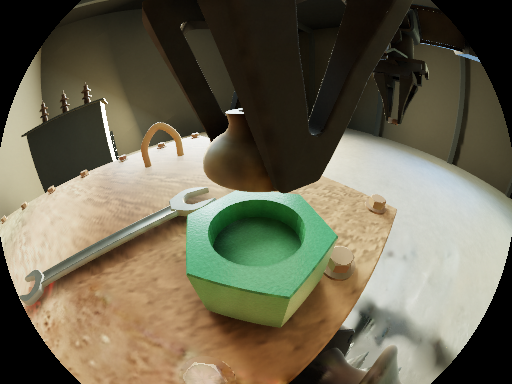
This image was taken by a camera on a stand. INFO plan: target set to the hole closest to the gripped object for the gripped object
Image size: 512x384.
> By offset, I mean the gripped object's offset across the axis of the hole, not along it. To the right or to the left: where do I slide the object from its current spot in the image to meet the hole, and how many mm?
To the left, 2.8 mm
